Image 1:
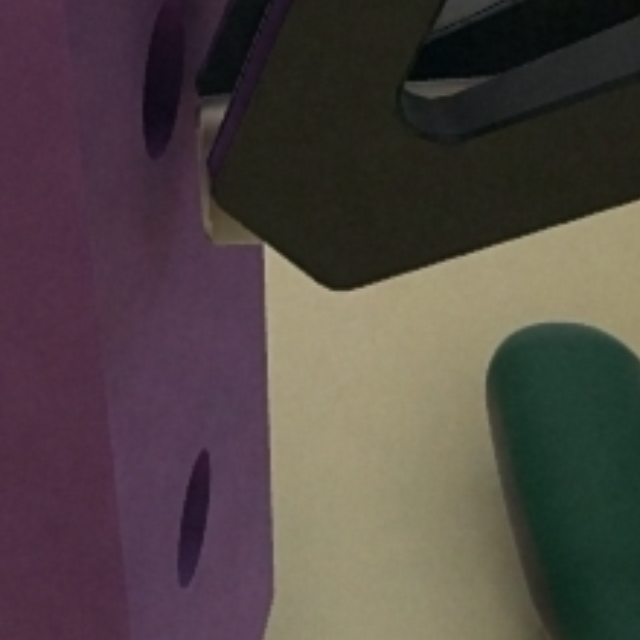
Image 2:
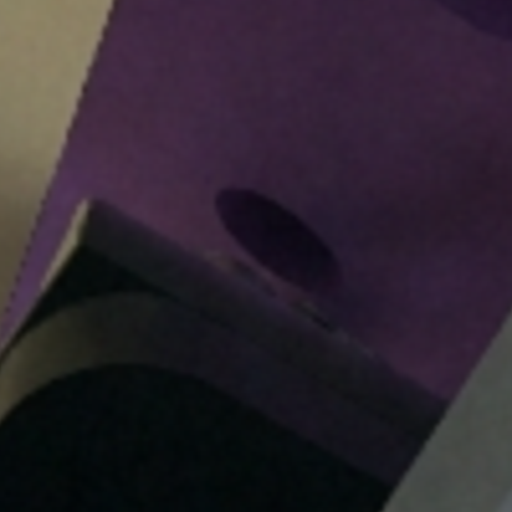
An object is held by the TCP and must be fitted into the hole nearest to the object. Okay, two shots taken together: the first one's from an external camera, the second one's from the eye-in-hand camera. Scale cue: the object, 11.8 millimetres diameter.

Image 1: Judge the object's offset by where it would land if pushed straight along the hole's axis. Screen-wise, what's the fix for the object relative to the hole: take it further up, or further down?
Take it further up on the screen.
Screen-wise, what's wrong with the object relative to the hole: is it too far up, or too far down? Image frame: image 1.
It's too far down on the screen.
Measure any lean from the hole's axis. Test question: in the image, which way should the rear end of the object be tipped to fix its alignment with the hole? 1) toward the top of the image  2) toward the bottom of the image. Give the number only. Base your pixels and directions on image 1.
2
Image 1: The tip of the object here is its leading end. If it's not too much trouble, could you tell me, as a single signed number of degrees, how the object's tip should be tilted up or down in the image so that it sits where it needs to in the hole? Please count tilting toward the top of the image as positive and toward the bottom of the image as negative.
+11°
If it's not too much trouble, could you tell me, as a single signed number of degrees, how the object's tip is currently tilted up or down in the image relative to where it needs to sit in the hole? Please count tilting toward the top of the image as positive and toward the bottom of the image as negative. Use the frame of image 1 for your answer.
-11°
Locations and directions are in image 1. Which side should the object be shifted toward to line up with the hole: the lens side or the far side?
the lens side
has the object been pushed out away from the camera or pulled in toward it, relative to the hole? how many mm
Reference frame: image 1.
pushed out away from the camera, 3.2 mm
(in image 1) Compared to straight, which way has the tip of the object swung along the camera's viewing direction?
Toward the camera
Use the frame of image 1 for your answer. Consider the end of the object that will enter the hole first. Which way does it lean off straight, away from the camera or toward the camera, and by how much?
Toward the camera, 9°
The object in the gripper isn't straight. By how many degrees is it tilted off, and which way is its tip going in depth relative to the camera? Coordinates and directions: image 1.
9°, tip toward the camera
